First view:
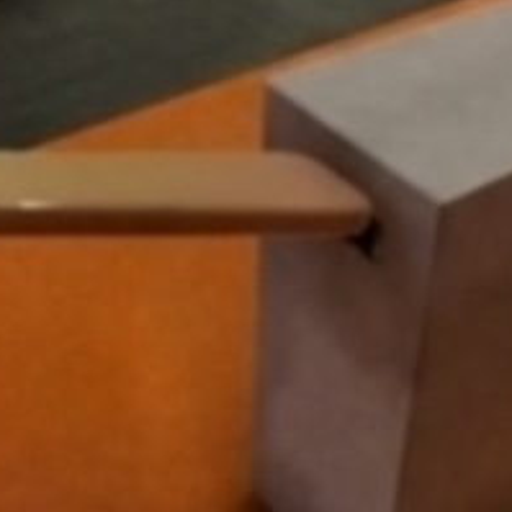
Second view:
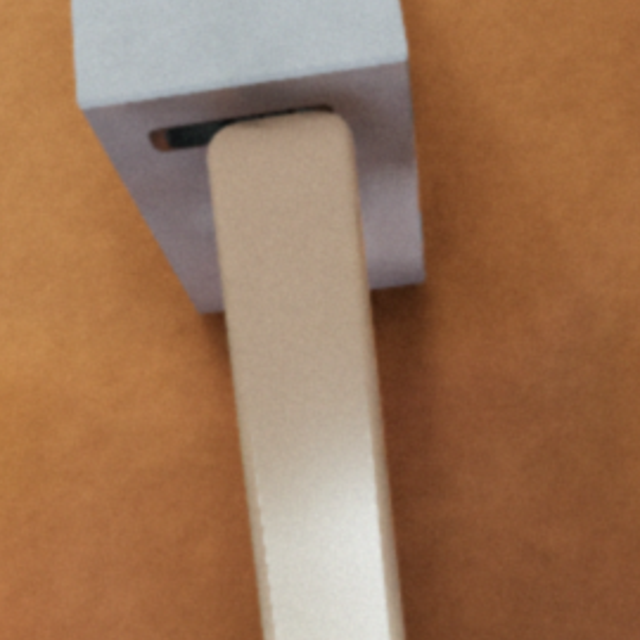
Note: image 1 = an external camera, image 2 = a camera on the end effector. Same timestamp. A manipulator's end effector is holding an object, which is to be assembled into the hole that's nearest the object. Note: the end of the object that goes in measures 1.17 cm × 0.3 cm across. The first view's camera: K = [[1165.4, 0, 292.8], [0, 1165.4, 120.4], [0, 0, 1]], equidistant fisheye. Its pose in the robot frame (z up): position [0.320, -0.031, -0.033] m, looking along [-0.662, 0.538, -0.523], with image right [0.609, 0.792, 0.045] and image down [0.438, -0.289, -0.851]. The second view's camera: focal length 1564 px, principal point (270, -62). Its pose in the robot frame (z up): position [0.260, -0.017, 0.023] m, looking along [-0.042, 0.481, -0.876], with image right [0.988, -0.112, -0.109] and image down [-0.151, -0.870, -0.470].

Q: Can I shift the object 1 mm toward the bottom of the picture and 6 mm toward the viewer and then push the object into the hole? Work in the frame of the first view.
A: Not yet. That move goes the wrong way. Tilt the object's rear end 15° toward the bottom of the picture and 16° away from the viewer, pivoting on its leading end. Shift the object 1 mm toward the bottom of the picture and 6 mm away from the viewer. Then push it straight in.
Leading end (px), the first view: (340, 192)
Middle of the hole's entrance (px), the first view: (331, 209)
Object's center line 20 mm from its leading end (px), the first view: (176, 193)
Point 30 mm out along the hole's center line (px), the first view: (67, 319)
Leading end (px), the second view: (277, 124)
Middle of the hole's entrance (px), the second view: (242, 128)
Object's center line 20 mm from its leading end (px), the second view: (300, 327)
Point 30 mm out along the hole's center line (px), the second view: (283, 496)
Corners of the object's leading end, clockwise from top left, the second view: (209, 122), (340, 101), (344, 126), (215, 147)
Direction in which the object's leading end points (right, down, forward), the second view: [-0.08, -0.64, 0.77]
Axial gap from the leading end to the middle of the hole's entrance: 2 mm
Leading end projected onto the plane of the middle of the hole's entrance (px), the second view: (274, 102)
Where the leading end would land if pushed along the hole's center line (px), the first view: (356, 185)
